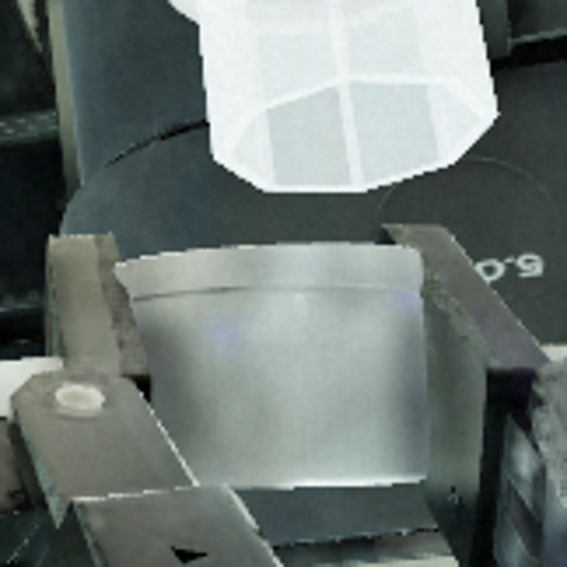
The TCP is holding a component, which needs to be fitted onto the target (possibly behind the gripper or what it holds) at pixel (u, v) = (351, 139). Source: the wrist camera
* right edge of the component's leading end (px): (420, 249)
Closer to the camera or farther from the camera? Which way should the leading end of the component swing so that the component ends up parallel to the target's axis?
farther
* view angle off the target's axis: 64°
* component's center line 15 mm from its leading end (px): (272, 403)
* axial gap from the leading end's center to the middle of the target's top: 5.4 mm
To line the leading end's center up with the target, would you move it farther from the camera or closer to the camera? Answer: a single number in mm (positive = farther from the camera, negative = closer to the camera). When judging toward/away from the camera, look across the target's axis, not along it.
-14.5
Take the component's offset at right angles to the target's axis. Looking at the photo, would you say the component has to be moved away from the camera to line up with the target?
No
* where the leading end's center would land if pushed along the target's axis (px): (256, 213)
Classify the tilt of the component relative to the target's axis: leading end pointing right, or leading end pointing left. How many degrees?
4° right
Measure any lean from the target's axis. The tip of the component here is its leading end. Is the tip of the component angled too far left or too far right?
Too far right
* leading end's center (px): (262, 259)
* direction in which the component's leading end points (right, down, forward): [-0.03, -0.99, 0.16]
